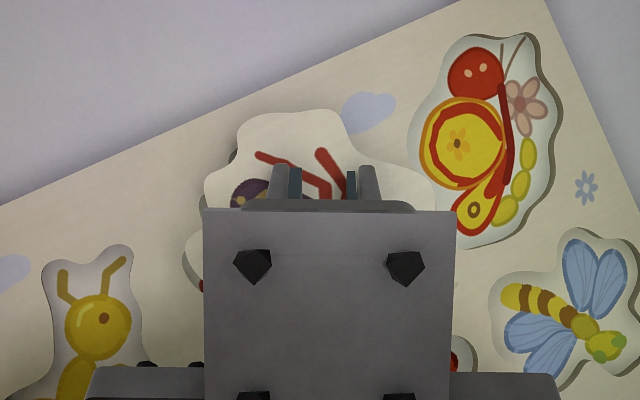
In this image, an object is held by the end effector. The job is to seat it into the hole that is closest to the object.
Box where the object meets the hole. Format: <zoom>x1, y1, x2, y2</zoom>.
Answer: <zoom>160, 20, 540, 400</zoom>
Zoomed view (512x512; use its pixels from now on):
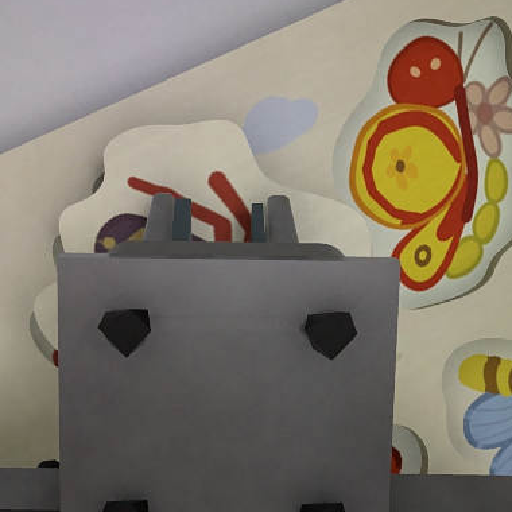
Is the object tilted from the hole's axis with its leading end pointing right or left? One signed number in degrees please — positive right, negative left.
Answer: 16
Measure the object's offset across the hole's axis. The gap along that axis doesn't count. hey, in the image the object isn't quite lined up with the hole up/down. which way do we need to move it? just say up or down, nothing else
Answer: down
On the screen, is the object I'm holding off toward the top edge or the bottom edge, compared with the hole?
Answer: top
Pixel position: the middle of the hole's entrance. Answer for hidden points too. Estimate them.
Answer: (181, 301)
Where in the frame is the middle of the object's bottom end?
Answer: (206, 284)
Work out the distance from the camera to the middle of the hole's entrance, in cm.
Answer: 22.1 cm
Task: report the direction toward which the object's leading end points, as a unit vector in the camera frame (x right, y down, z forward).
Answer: [-0.01, 0.03, 1.00]
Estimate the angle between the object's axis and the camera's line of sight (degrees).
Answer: 1 degree
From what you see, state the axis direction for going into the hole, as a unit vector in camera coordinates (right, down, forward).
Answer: [-0.28, 0.03, 0.96]
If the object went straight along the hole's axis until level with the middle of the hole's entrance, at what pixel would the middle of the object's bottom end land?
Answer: (170, 283)
